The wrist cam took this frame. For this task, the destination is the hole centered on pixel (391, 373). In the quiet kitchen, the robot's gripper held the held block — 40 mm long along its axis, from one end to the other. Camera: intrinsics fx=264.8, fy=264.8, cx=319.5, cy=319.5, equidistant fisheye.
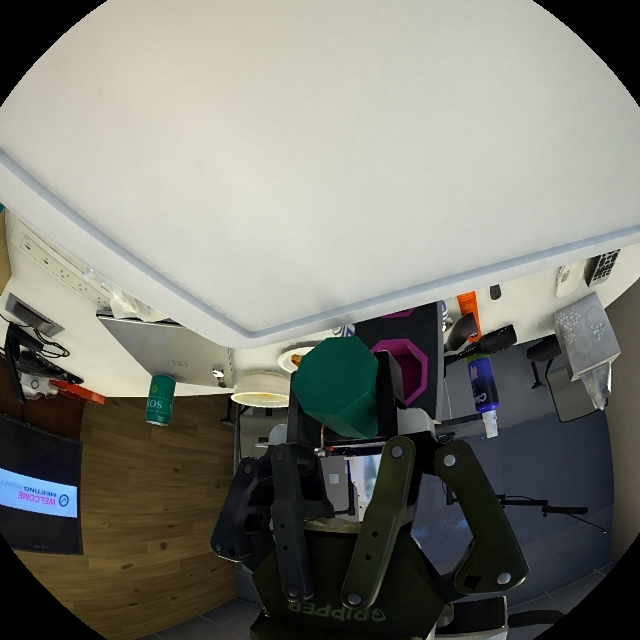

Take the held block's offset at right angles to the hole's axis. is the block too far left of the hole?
yes
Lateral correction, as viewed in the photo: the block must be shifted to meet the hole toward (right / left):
Right
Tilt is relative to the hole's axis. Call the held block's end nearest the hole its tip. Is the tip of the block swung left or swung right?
It's swung left.
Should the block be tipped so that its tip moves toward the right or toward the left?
Its tip should move toward the right.
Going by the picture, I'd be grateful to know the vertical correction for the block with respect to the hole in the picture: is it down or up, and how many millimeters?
Up, 24.7 mm
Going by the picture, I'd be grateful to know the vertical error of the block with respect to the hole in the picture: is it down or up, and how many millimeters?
Down, 24.7 mm
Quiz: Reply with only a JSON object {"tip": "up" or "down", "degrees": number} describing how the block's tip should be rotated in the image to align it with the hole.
{"tip": "up", "degrees": 12}
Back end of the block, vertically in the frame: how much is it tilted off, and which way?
12°, up
